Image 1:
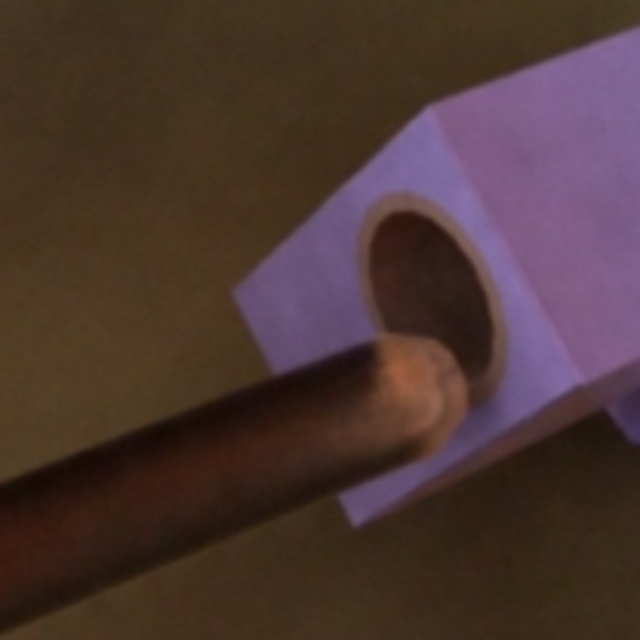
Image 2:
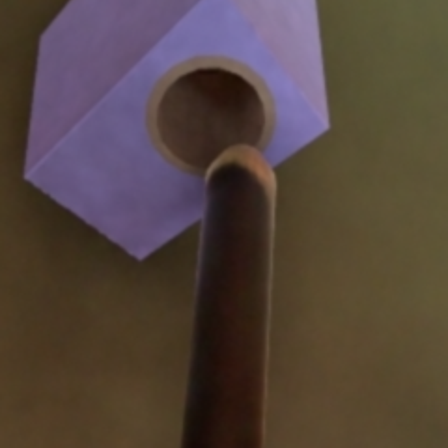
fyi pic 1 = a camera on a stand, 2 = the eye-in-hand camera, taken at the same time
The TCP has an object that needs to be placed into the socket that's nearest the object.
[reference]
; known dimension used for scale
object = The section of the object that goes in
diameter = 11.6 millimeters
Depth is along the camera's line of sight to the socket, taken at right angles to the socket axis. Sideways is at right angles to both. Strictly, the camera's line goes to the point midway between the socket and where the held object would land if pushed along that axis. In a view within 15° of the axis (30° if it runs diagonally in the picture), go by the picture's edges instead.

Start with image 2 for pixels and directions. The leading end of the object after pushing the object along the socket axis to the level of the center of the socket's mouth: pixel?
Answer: [241, 150]
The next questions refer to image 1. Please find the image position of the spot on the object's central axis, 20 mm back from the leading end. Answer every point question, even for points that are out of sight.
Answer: [253, 456]
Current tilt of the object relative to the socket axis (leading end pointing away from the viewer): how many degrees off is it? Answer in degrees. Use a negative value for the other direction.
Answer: -4
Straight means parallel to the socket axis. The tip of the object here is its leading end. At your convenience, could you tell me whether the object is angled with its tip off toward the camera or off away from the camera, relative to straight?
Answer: Toward
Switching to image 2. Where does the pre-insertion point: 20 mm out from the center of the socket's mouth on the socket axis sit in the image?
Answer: [212, 220]
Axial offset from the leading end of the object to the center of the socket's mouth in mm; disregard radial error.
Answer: 3.3 mm
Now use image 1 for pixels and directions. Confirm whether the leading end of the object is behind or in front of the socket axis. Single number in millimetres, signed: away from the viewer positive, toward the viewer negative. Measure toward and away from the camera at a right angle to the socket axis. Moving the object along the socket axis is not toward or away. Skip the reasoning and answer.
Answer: -1.4
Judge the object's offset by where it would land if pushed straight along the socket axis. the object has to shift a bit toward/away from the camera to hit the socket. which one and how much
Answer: away, 1.4 mm
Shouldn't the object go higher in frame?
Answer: Yes
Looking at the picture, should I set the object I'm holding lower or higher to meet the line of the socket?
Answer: higher
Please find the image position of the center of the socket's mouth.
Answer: [429, 300]
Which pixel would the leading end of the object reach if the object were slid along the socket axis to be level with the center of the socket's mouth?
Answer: [469, 367]
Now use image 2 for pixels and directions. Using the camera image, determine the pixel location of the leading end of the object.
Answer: [241, 164]
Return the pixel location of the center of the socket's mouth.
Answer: [210, 122]
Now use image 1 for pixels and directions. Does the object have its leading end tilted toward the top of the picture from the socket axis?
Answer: No
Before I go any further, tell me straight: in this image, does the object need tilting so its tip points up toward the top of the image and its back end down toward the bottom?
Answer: Yes
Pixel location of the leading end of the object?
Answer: [442, 379]
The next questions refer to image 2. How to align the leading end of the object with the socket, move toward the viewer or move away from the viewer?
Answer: Toward
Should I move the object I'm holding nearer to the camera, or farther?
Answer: I should move it nearer.
